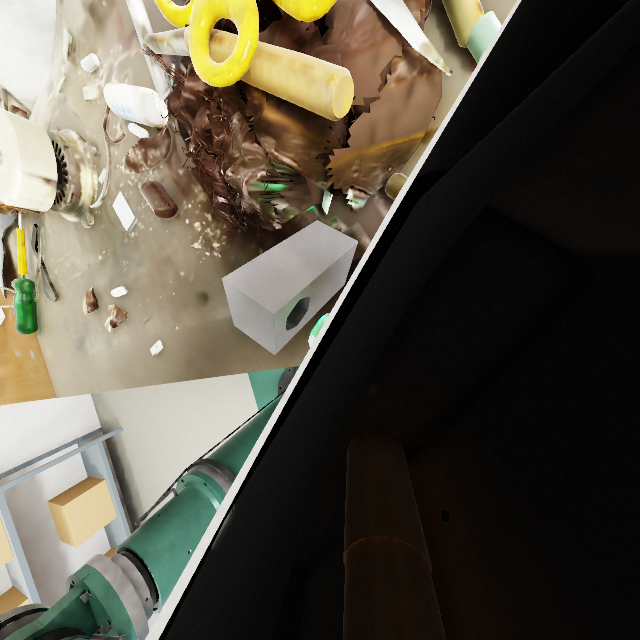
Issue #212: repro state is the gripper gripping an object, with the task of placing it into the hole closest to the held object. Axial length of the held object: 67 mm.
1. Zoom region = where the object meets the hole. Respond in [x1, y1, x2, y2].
[250, 270, 350, 370]
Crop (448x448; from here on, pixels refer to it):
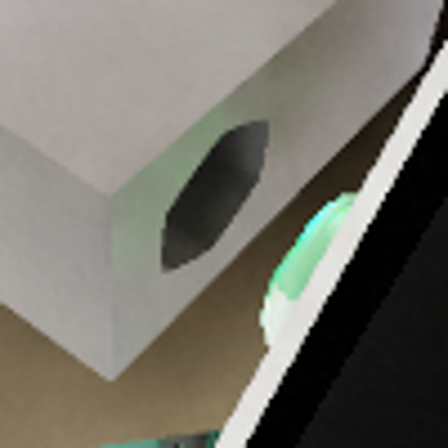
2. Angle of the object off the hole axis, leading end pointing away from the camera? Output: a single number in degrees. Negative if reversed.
-2
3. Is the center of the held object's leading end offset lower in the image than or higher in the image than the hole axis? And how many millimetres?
Lower, 0.3 mm
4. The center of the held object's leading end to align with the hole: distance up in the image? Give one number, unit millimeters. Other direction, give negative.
0.3
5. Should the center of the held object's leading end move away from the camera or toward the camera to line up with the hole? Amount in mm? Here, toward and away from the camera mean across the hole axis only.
Toward, 0.7 mm
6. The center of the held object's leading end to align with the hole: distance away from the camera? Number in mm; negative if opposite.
-0.7
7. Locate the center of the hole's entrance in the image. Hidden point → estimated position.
x=216, y=195
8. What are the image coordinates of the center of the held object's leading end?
x=299, y=252
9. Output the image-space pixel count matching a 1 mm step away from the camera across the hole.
2.5
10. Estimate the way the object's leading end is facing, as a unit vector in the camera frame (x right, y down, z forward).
[-0.81, -0.54, 0.22]
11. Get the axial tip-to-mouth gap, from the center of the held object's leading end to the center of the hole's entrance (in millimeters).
14.2 mm
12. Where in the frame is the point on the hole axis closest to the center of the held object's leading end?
x=300, y=250
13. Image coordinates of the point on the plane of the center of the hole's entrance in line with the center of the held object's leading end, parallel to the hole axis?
x=216, y=198
